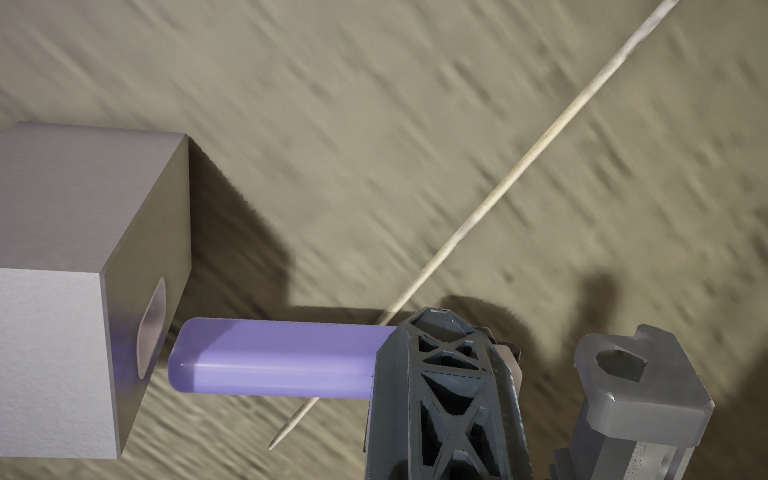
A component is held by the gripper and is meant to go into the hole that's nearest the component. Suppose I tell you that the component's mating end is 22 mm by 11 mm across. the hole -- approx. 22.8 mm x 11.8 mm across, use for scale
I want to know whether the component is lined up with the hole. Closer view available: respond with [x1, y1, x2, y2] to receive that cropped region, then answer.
[100, 110, 470, 480]
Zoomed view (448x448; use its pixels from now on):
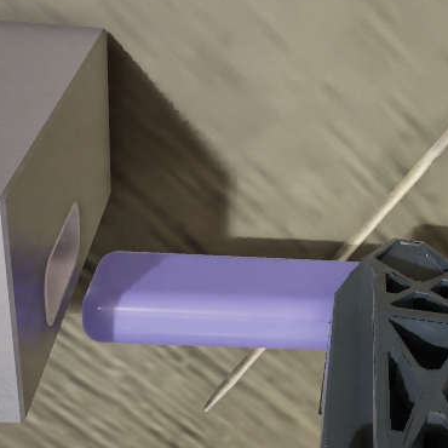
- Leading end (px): (90, 294)
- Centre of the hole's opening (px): (63, 261)
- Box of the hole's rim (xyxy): [46, 209, 78, 317]
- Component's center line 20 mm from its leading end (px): (194, 298)
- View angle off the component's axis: 80°
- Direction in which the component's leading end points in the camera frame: [-0.99, -0.06, -0.11]
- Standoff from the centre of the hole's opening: 2.7 mm
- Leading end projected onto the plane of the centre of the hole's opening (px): (75, 293)

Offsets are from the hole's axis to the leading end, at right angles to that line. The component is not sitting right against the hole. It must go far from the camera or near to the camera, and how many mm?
Near to the camera, by 13.0 mm.

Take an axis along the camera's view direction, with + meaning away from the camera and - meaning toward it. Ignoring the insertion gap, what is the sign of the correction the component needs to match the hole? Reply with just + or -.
-

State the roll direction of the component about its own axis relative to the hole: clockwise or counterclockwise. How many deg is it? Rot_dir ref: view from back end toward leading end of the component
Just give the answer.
7° clockwise

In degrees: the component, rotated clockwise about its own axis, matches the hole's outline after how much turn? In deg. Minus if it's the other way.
-7

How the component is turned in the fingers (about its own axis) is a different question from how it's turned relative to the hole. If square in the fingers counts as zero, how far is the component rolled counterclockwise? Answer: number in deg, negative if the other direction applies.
-7

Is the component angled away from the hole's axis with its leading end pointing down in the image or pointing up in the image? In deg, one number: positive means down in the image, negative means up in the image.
0

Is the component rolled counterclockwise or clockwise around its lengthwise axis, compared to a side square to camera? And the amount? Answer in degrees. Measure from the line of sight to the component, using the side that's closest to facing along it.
30° counterclockwise
